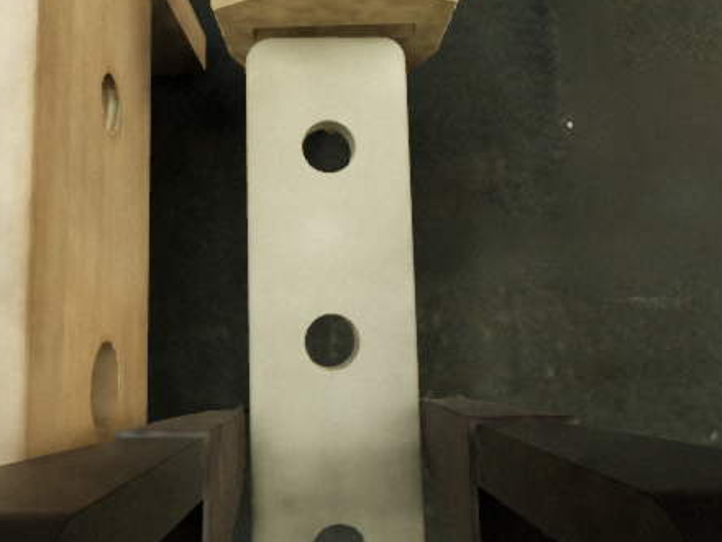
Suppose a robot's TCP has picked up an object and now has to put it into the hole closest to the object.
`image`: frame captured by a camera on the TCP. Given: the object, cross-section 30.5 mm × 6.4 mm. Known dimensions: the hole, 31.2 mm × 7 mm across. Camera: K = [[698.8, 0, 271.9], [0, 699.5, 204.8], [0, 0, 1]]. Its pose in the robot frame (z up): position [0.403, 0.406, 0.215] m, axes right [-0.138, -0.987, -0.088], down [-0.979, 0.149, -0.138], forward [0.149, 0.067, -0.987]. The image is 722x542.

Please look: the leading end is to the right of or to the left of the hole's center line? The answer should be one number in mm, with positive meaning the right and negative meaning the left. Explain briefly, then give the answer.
Leading end at (325, 40), hole at (333, 32)
Gap along the axis ≈ 1.4 mm
Pushed straight in, it lands at (324, 33)
Its miss has a component of 8.2 px to the left
Scale that way ≈ 5.17 px/mm
Offset = 8.2 / 5.17 = 1.6 mm
Answer: -1.6

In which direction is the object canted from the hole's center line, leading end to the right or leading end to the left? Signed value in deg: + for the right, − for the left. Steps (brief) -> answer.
Leading end at (325, 40)
50 mm back along its center line: (331, 300)
If it were straight, that would be at (327, 300)
The difference has a component of 3.9 px to the right
At about 5.45 px/mm, that's 3.9 / 5.45 = 0.7 mm
Its rear end leans asin(0.7 / 50) = 1° that way, so its leading end points to the left
Answer: -1

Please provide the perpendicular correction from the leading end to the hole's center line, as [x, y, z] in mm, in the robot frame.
[-0.2, -1.6, 0.4]

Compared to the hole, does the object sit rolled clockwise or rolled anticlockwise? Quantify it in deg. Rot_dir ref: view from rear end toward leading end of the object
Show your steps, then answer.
Across its leading end, its midline runs from (254, 40) to (395, 40)
Matched to the hole, that would run from (254, 43) to (396, 37)
So it's rolled about 6° clockwise
Answer: 6° clockwise

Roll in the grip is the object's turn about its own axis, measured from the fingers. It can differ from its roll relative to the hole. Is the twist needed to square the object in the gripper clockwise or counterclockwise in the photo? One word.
counterclockwise

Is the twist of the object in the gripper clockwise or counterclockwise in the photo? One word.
clockwise

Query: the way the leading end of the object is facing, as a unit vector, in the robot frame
[0.99, -0.12, 0.00]

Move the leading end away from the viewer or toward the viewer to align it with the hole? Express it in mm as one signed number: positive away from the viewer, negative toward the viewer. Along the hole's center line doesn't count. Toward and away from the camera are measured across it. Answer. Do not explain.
-0.4

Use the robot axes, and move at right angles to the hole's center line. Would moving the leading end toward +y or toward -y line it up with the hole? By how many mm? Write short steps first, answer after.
Move to the right ≈ 1.6 mm, along [-0.14, -0.99, 0.00]
Move away from the viewer ≈ -0.4 mm, along [0.00, 0.00, -1.00]
y: 1.6 × -0.99 + -0.4 × 0.0 = -1.6 mm
Answer: 1.6 mm -y
